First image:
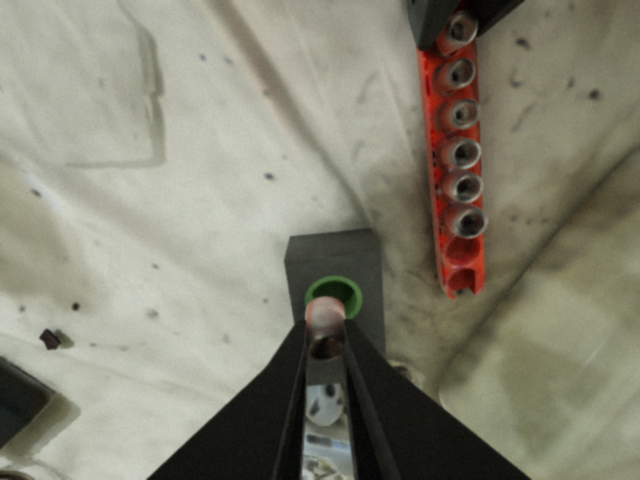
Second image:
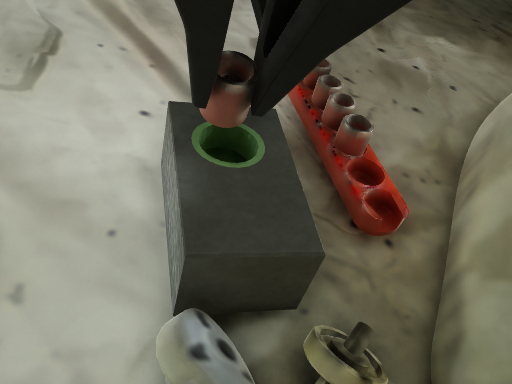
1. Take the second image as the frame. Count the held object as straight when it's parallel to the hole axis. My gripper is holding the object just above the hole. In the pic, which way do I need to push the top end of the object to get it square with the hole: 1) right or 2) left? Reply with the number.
2
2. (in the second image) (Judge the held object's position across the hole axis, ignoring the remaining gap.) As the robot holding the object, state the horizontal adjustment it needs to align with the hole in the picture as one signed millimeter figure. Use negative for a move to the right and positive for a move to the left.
-3.8 mm
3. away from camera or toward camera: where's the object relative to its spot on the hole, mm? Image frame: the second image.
away from camera, 1.5 mm
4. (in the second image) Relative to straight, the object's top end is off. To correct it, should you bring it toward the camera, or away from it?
away
